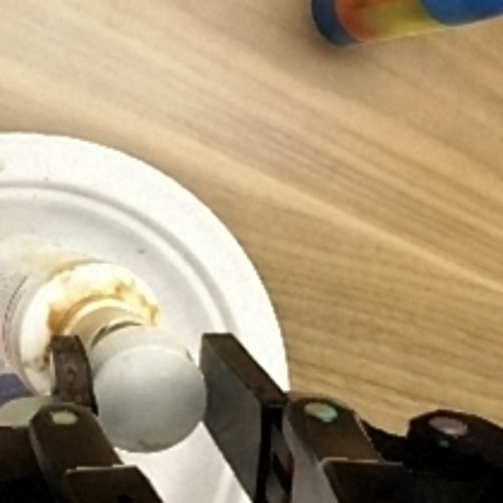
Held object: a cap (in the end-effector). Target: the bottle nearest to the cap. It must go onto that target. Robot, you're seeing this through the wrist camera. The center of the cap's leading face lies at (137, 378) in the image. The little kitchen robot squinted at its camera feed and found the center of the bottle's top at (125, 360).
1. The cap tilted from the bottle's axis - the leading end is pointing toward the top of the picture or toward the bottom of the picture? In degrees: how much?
Up, 8°
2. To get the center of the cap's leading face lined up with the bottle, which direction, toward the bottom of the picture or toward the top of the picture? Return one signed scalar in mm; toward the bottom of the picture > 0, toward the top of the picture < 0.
-3
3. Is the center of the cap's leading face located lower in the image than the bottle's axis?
Yes
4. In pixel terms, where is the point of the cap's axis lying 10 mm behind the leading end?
(147, 399)
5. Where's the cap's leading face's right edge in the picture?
(195, 380)
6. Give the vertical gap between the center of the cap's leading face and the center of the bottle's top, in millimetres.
5 mm
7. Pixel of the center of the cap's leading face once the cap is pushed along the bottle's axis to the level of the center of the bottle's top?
(127, 372)
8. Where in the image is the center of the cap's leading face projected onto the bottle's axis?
(135, 367)
